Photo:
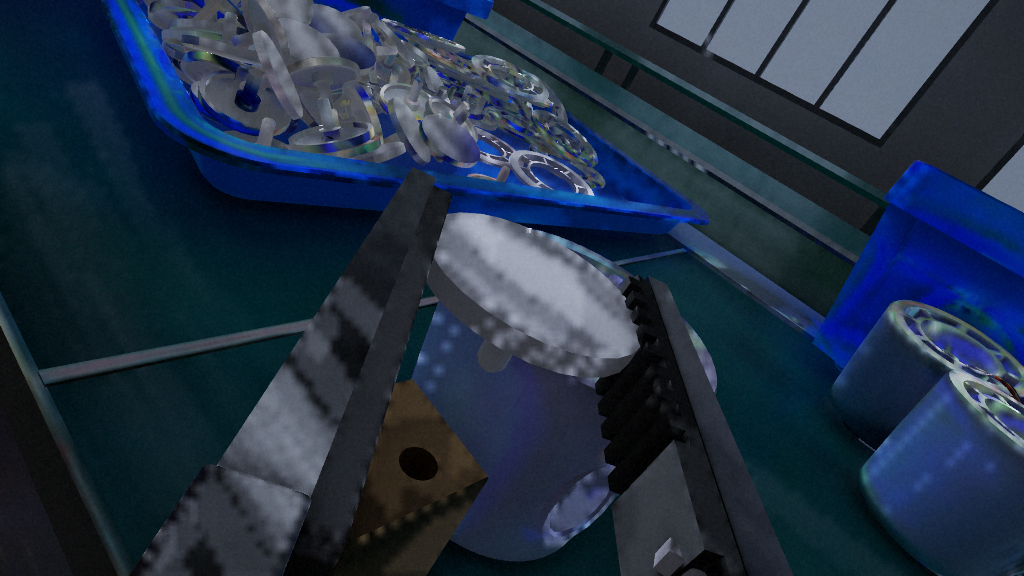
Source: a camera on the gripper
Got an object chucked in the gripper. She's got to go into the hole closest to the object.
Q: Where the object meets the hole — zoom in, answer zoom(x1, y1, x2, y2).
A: zoom(310, 210, 630, 530)
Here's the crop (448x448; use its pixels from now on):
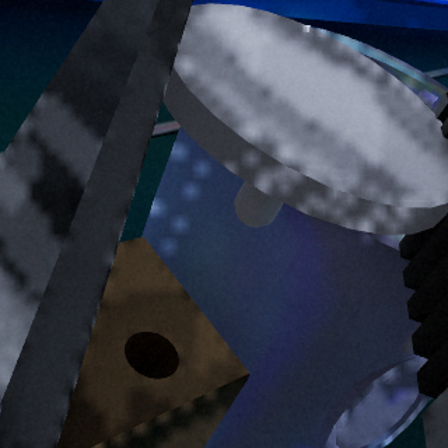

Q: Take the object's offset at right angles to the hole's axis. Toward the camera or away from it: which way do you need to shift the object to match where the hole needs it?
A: Toward

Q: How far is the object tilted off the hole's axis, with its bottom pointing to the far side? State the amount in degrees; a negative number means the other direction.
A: -2

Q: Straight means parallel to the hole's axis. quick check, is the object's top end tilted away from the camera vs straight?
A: yes

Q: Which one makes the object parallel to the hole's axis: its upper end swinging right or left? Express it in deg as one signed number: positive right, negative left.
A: 0
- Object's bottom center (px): (249, 217)
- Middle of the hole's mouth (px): (152, 354)
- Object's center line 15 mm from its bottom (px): (315, 103)
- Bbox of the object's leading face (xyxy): [230, 202, 269, 232]
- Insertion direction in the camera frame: [-0.43, 0.79, 0.45]
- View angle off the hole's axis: 44 deg
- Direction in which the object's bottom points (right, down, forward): [-0.44, 0.80, 0.42]
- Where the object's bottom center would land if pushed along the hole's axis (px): (177, 346)
